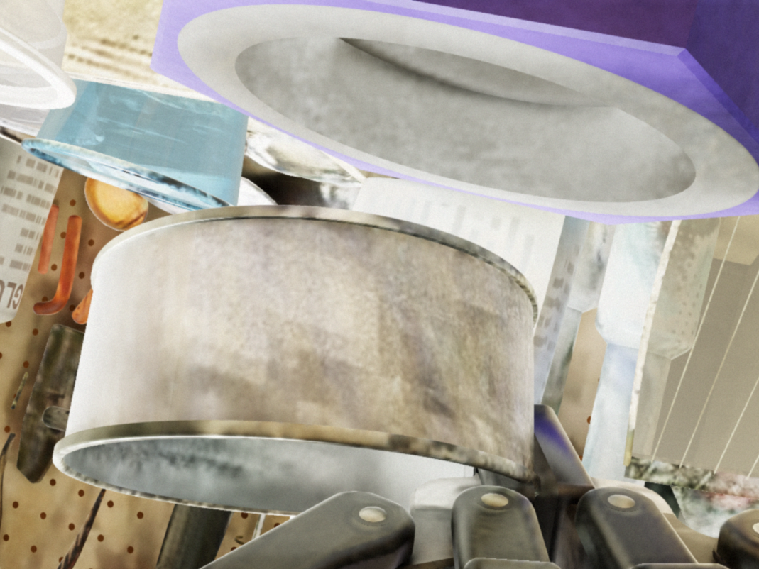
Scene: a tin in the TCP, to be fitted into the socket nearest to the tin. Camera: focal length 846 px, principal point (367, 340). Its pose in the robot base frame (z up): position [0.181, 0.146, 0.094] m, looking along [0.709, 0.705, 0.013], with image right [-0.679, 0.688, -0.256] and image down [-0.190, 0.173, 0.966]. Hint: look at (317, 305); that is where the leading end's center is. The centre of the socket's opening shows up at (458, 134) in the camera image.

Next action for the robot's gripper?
Tilt the tin's rear end 10° to the left and 20° further from the camera, pivoting on its leading end. Shift the tin 18 mm to the right and 5 mm nearer to the camera. Then slide it straight in.
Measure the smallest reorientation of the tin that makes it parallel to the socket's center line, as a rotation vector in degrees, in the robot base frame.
[-6, 22, 0]
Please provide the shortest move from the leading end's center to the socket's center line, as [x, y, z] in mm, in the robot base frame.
[-15.9, 9.3, 0.0]
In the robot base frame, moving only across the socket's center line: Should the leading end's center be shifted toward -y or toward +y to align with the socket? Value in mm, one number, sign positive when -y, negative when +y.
-9
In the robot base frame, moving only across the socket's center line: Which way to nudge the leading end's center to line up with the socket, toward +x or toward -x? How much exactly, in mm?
16 mm -x
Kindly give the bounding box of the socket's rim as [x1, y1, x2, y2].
[235, 36, 695, 202]
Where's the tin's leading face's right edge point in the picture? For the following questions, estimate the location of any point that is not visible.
(529, 325)
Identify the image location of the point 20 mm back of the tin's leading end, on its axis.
(308, 404)
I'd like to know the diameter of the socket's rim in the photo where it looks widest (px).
471
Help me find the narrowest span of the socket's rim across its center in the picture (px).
122
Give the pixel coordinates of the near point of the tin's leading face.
(310, 202)
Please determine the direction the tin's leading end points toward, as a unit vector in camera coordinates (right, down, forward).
[0.06, -0.94, 0.32]
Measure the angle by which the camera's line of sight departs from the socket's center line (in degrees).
76
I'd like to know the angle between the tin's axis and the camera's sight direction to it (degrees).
69
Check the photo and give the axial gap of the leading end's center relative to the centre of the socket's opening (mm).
38
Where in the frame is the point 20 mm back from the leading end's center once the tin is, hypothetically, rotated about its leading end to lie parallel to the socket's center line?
(291, 404)
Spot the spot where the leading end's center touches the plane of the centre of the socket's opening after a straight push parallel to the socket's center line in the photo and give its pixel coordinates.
(367, 116)
